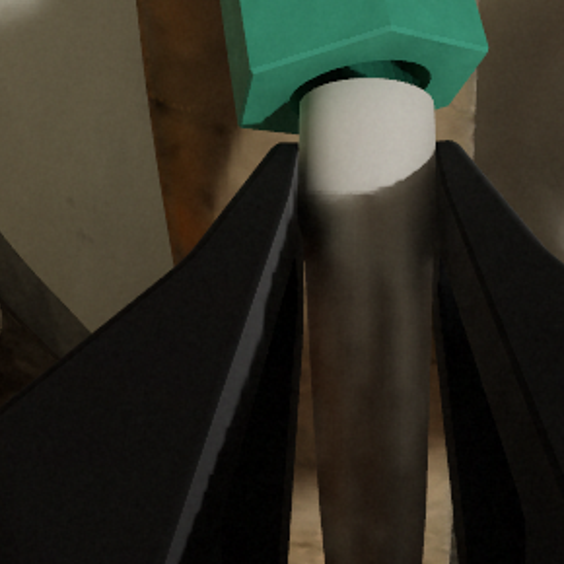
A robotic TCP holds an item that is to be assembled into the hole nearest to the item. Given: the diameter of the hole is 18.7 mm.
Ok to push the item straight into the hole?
No. Swing the item's back end 10° to the right and 4° further from the camera, pivoting on its leading end. Move the item 2.2 mm further from the camera. Then push it straight in.
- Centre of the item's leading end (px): (366, 107)
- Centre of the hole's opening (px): (360, 92)
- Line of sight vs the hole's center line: 68°
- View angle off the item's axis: 66°
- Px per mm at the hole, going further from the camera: 2.8
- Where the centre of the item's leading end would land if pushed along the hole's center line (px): (362, 85)
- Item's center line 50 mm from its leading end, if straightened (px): (456, 507)
